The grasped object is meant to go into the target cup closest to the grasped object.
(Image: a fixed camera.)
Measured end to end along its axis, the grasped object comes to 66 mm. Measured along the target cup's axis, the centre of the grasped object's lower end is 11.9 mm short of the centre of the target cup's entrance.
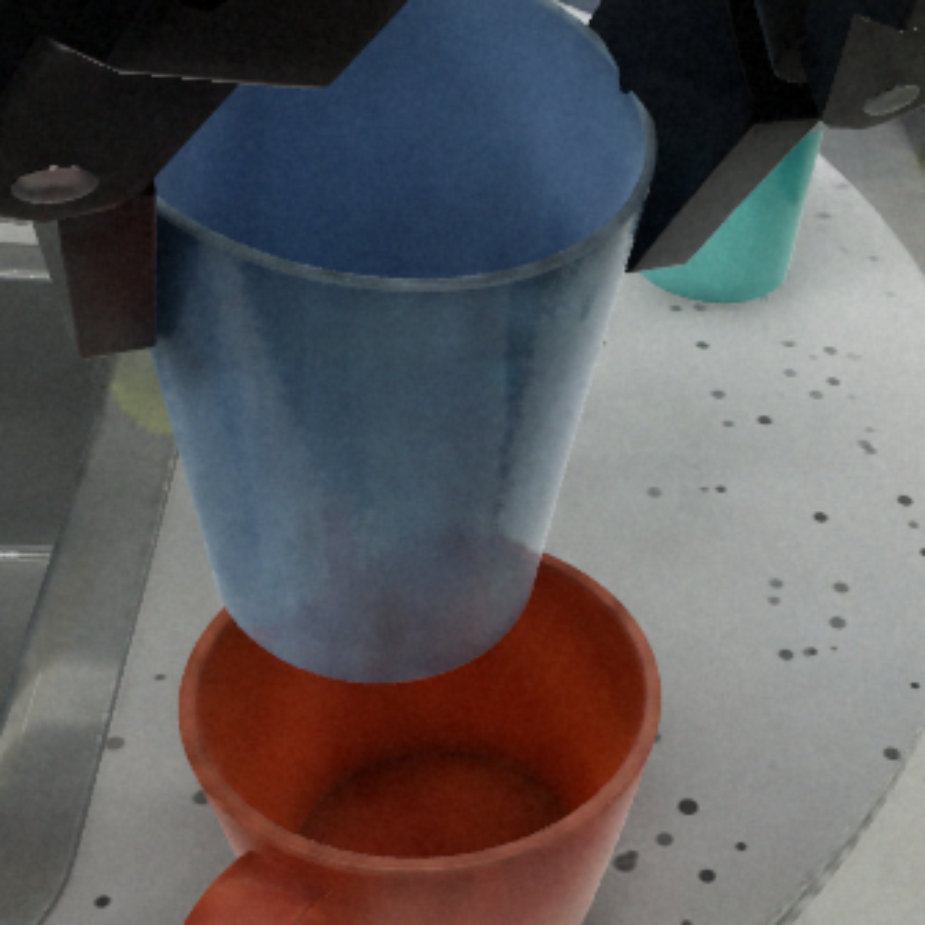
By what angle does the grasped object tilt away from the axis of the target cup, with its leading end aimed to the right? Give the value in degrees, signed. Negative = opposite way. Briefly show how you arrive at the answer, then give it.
Leading end at [378, 560]
50 mm back along its center line: [380, 236]
If it were straight, that would be at [351, 185]
The difference has a component of 26.3 px to the right
At about 10.76 px/mm, that's 26.3 / 10.76 = 2.4 mm
Its back end leans asin(2.4 / 50) = 3° that way, so its leading end points to the left
=> -3
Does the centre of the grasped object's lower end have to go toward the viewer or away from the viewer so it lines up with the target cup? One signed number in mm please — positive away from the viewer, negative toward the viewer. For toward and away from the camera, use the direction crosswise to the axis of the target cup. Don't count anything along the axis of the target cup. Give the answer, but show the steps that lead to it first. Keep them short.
Leading end at [378, 560], target cup at [429, 681]
Gap along the axis ≈ 11.9 mm
Pushed straight in, it lands at [383, 628]
Its miss has a component of 55.7 px away from the viewer
Scale that way ≈ 5.62 px/mm
Offset = 55.7 / 5.62 = 9.9 mm
=> -9.9
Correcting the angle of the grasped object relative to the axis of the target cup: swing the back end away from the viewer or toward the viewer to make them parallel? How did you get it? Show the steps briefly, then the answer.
If it were straight, the grasped object would be seen about 48° from end-on
It's seen about 38° from end-on
Its back end leans 48 - 38 = 10° toward the viewer, so its leading end points away from the viewer
=> Away
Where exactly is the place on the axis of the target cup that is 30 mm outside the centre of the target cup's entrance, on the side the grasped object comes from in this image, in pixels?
[421, 497]
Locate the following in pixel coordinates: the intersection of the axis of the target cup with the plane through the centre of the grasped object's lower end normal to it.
[426, 614]
